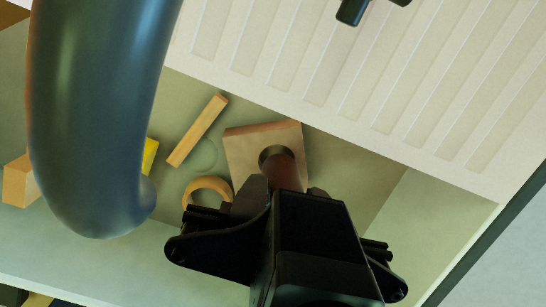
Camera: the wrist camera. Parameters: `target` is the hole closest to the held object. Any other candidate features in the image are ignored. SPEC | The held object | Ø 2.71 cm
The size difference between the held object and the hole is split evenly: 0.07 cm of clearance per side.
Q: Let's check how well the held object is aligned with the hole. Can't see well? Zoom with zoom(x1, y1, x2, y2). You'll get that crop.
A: zoom(230, 130, 330, 230)
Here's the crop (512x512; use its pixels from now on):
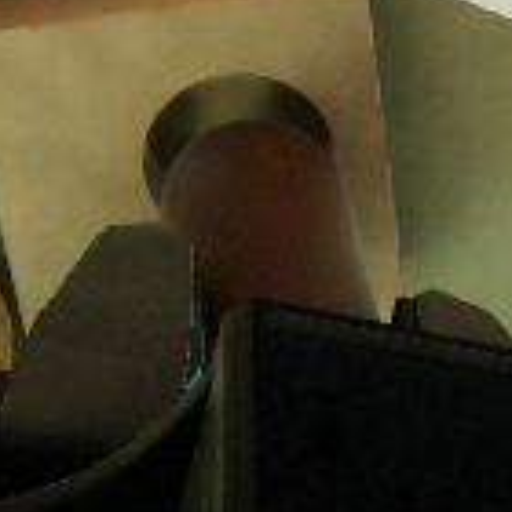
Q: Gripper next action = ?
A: Swing the held object's rear end 6° away from the camera, pivoting on its leading end. Move the held object 2 mm left and 4 mm toward the camera. Then push it straight in.
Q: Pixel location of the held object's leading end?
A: (253, 205)
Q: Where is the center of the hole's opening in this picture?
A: (239, 162)
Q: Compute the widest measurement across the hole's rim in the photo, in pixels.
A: 193 px
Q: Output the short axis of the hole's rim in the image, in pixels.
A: 173 px
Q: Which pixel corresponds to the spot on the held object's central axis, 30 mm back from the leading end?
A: (262, 286)
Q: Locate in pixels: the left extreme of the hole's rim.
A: (142, 164)
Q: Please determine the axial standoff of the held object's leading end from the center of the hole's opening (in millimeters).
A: 5 mm
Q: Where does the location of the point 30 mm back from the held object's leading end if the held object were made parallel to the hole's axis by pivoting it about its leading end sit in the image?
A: (257, 309)
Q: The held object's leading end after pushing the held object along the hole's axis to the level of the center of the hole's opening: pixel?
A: (253, 188)
